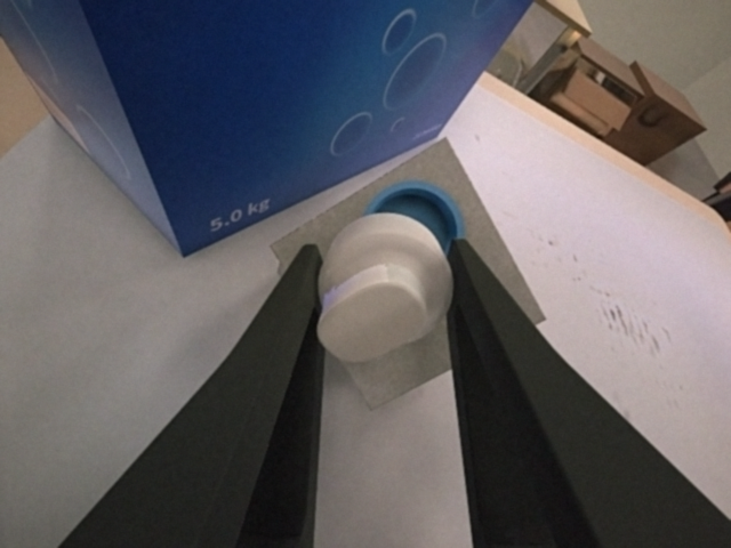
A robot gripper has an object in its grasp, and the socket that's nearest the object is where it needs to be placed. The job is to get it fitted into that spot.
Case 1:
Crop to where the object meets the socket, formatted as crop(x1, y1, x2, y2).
crop(280, 130, 530, 380)
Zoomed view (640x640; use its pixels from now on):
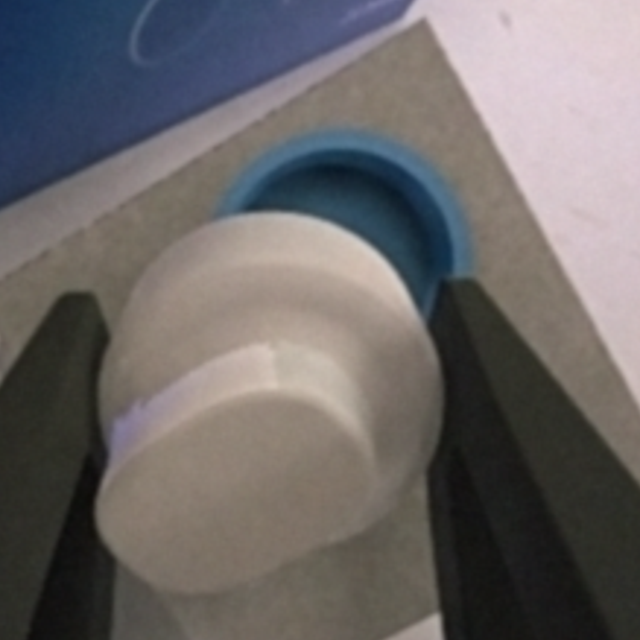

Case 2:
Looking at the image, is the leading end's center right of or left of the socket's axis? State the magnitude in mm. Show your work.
Leading end at (267, 358), socket at (336, 266)
Gap along the axis ≈ 32.9 mm
Pushed straight in, it lands at (265, 338)
Its miss has a component of 70.2 px left
Scale that way ≈ 6.44 px/mm
Offset = 70.2 / 6.44 = 10.9 mm
Answer: 10.9 mm left

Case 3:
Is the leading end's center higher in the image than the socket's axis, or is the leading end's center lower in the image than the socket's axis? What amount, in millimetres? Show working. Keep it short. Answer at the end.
Leading end at (267, 358), socket at (336, 266)
Gap along the axis ≈ 32.9 mm
Pushed straight in, it lands at (265, 338)
Its miss has a component of 71.4 px down in the image
Scale that way ≈ 6.43 px/mm
Offset = 71.4 / 6.43 = 11.1 mm
Answer: 11.1 mm lower

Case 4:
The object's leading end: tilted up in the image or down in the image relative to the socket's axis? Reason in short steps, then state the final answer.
Leading end at (267, 358)
20 mm back along its center line: (269, 458)
If it were straight, that would be at (269, 381)
The difference has a component of 79.5 px down in the image
At about 11.35 px/mm, that's 79.5 / 11.35 = 7.0 mm
Its back end leans asin(7.0 / 20) = 20° that way, so its leading end points up in the image
Answer: up

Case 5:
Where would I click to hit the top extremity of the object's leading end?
(269, 211)

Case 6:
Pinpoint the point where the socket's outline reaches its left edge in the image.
(221, 267)

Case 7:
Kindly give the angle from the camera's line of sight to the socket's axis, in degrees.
6

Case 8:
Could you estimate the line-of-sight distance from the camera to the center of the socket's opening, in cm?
11.6 cm

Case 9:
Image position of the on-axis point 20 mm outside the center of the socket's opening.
(352, 262)

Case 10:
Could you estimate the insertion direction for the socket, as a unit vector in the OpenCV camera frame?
[0.06, -0.11, 0.99]

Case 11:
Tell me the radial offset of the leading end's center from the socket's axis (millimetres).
15.6
